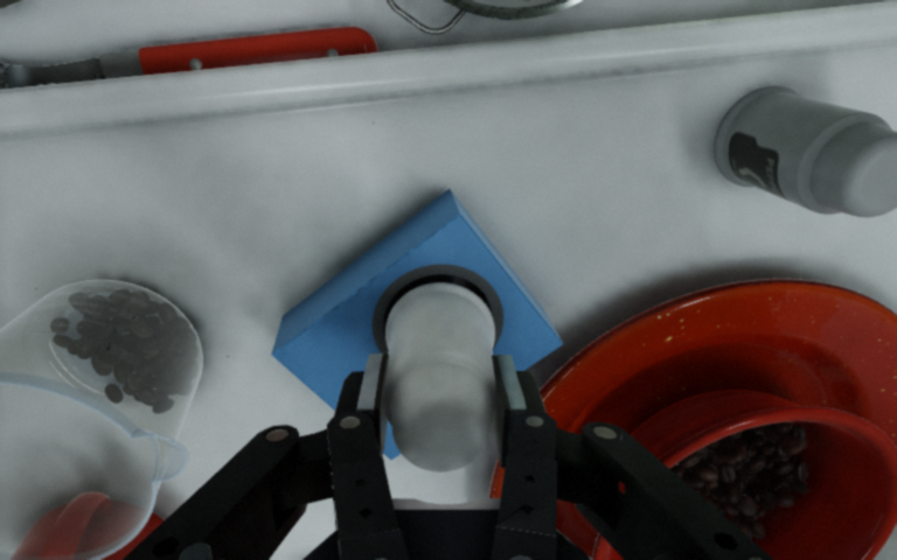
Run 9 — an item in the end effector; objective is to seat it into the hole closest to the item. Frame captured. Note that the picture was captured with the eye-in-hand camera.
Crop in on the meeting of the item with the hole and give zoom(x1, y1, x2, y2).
zoom(300, 210, 580, 490)
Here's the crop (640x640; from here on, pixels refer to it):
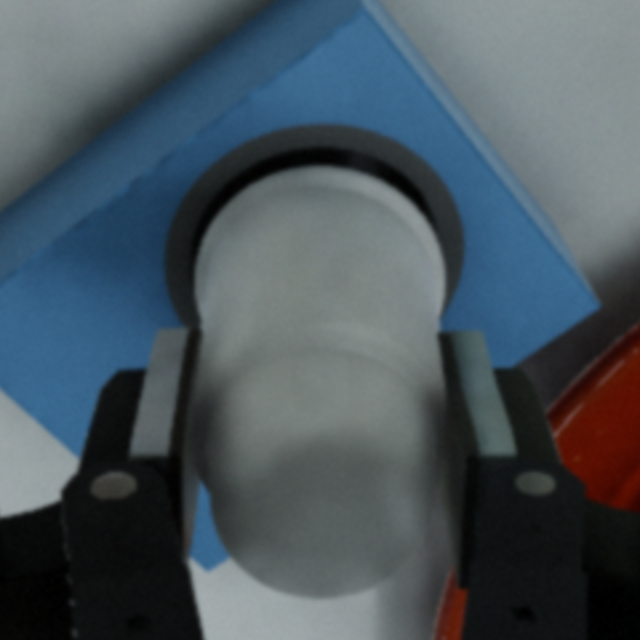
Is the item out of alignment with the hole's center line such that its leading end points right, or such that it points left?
Right
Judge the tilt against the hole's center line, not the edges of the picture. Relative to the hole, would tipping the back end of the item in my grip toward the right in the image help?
Yes
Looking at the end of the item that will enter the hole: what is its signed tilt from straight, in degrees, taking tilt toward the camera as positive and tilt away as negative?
-6°
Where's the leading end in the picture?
(320, 279)
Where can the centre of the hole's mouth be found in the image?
(316, 261)
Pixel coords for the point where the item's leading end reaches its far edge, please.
(341, 386)
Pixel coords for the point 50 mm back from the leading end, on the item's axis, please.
(321, 431)
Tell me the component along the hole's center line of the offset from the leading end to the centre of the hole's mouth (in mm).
5 mm
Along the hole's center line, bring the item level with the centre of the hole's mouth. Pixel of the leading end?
(317, 264)
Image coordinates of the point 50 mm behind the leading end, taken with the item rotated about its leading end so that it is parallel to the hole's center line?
(356, 455)
